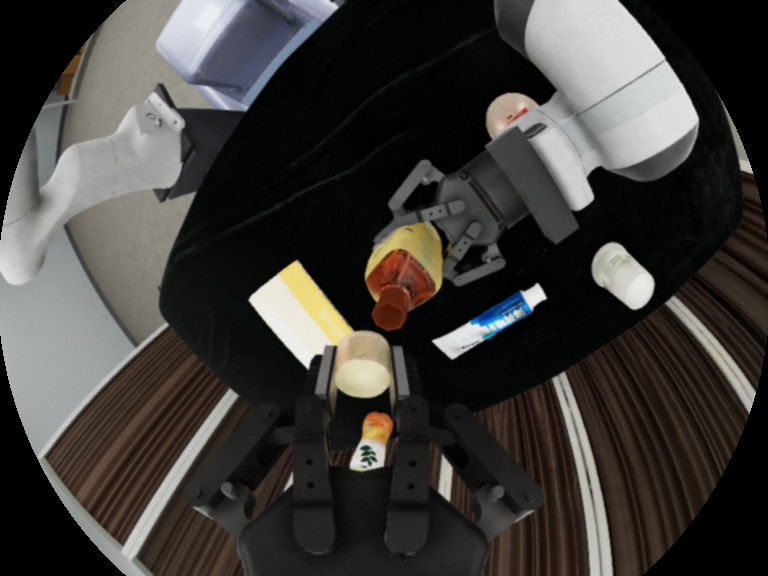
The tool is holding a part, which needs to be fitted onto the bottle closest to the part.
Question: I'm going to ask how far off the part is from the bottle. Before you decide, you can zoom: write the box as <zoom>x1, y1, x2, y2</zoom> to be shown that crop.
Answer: <zoom>310, 280, 440, 410</zoom>
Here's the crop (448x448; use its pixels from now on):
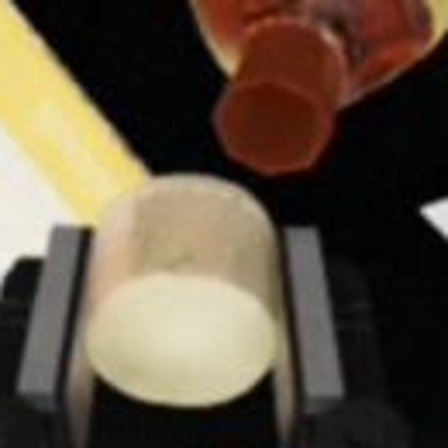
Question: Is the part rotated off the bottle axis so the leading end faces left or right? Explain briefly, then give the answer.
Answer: Leading end at (182, 241)
20 mm back along its center line: (180, 322)
If it were straight, that would be at (149, 323)
The difference has a component of 28.7 px right
At about 6.46 px/mm, that's 28.7 / 6.46 = 4.4 mm
Its tail end leans asin(4.4 / 20) = 13° that way, so its leading end points left
Final answer: Left
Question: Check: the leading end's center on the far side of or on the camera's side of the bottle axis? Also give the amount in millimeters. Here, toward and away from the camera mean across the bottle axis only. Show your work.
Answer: Leading end at (182, 241), bottle at (270, 126)
Gap along the axis ≈ 37.1 mm
Pushed straight on, it lands at (230, 122)
Its miss has a component of 10.4 px away from the camera
Scale that way ≈ 3.98 px/mm
Offset = 10.4 / 3.98 = 2.6 mm
Final answer: 2.6 mm to the far side
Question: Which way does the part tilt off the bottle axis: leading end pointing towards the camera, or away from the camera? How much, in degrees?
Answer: 6° away
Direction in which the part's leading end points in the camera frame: [-0.05, -0.44, 0.90]
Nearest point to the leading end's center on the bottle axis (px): (230, 247)
